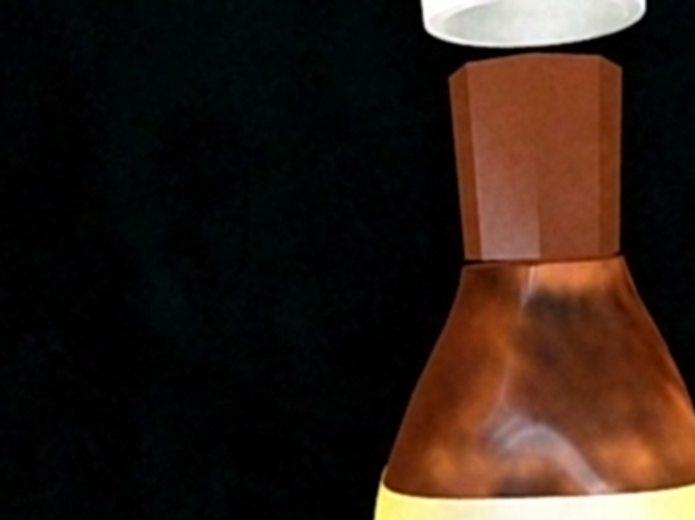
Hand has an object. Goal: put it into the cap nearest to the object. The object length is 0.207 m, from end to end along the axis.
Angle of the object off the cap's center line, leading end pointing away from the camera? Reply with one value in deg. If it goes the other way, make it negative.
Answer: 1
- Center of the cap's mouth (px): (534, 22)
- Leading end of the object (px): (534, 72)
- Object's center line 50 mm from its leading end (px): (549, 442)
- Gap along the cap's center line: 0.53 cm
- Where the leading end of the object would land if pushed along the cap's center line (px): (532, 19)
